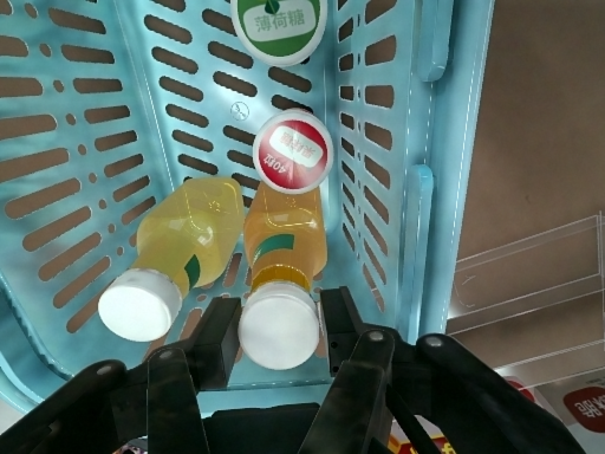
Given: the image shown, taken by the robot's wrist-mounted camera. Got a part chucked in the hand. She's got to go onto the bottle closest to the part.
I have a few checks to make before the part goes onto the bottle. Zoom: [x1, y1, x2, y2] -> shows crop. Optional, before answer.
[220, 250, 340, 370]
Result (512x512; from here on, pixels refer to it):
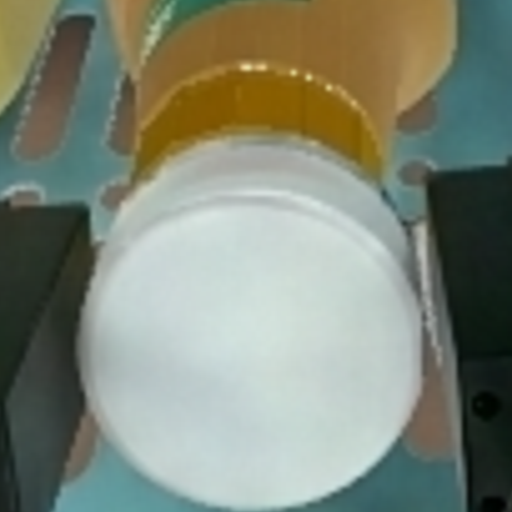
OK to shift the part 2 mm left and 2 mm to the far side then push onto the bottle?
No. That move goes the wrong way. Swing the part's tail end 15.0 degrees to the far side, pivoting on its leading end. Shift the part 2 mm left and 2 mm to the near side. Then guide it straight on.
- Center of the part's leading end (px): (259, 285)
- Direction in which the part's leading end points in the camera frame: [-0.02, -0.17, 0.98]
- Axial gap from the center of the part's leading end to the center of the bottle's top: 7 mm
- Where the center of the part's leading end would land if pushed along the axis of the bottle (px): (263, 246)
